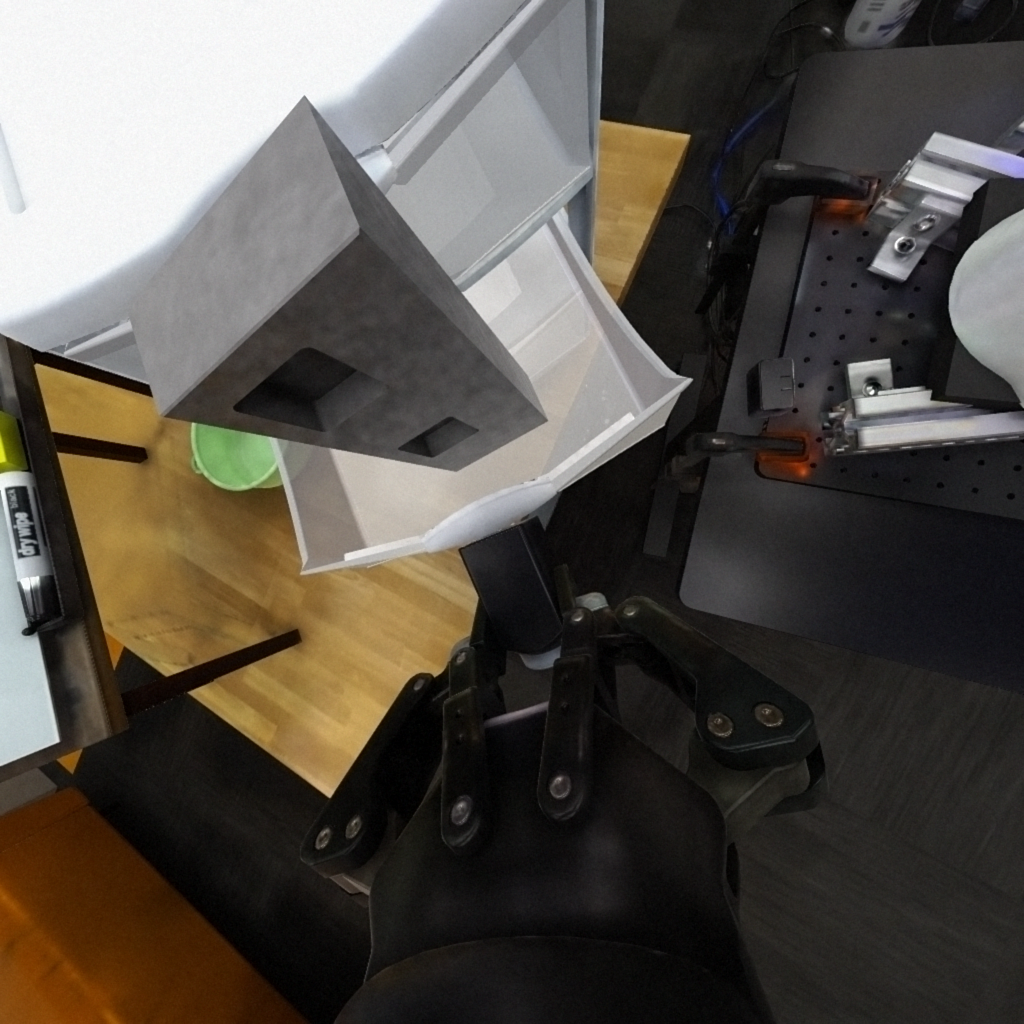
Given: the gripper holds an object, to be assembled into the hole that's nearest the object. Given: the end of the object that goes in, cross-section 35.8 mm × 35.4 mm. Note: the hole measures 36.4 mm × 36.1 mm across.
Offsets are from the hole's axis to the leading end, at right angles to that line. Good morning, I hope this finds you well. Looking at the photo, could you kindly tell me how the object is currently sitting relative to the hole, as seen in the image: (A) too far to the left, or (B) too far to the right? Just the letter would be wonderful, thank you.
B

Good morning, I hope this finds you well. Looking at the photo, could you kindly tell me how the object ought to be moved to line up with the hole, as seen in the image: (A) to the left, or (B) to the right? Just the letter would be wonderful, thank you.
A

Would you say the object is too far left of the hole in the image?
No

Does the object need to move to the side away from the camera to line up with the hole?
Yes

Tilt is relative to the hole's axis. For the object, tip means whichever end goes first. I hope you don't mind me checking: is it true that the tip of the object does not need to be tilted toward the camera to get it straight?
Yes

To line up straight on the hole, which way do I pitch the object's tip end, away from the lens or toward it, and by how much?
Away from the lens, 6°
